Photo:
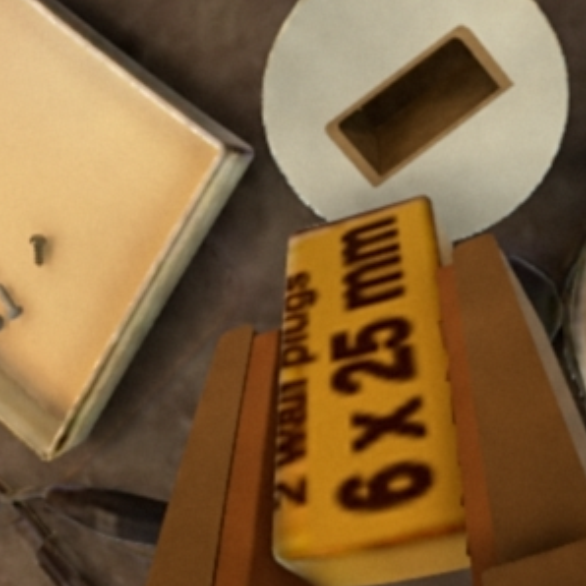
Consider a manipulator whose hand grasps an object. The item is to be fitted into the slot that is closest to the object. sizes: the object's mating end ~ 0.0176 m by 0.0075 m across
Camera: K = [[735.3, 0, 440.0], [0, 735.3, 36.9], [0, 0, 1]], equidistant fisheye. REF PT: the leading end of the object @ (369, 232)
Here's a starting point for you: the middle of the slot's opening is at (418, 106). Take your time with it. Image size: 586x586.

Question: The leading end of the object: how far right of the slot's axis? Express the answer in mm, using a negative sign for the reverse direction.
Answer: -8

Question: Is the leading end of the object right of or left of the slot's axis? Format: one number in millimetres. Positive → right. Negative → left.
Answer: -8

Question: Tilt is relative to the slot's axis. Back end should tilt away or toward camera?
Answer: toward

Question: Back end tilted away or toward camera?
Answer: away

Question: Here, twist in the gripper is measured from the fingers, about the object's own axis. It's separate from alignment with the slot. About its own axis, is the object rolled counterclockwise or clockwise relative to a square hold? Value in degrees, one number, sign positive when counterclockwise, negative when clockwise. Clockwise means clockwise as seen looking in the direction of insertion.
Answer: -7

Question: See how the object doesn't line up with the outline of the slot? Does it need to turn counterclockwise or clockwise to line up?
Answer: counterclockwise

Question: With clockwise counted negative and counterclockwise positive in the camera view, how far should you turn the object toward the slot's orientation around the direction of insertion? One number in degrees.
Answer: +18°

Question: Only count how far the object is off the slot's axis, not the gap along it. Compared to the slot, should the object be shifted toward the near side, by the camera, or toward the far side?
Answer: Toward the near side, 12 mm.

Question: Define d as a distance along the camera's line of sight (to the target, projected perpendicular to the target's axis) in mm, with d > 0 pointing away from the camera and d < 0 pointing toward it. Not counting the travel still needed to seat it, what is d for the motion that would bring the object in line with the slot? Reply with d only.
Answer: -12

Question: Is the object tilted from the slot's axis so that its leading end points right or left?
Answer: right

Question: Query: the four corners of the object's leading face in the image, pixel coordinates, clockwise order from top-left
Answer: (287, 229), (430, 187), (449, 233), (312, 272)

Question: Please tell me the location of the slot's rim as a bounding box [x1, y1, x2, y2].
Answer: [334, 31, 501, 178]

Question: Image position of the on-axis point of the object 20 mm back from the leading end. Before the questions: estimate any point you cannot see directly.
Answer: (374, 363)

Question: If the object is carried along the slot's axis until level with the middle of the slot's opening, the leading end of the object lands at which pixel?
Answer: (367, 201)
